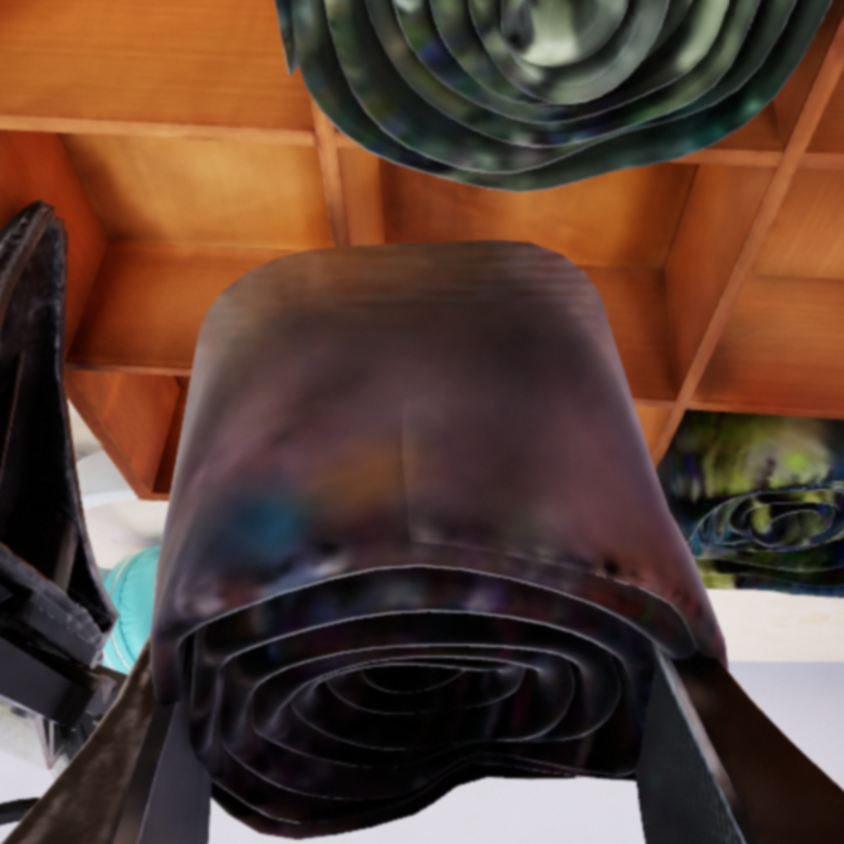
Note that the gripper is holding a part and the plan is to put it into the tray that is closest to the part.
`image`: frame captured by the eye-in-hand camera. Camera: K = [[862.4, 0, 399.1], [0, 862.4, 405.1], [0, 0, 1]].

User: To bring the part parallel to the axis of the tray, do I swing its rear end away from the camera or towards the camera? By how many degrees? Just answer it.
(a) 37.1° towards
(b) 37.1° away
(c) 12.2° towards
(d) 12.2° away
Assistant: d
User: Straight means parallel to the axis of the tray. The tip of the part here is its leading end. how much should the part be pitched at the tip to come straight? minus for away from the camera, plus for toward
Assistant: +12.2°
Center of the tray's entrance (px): (533, 295)
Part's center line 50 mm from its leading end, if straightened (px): (378, 642)
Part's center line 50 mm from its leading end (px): (419, 618)
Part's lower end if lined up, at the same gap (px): (530, 412)
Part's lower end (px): (404, 403)
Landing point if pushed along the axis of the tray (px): (417, 288)
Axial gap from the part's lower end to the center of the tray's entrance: 30.5 mm
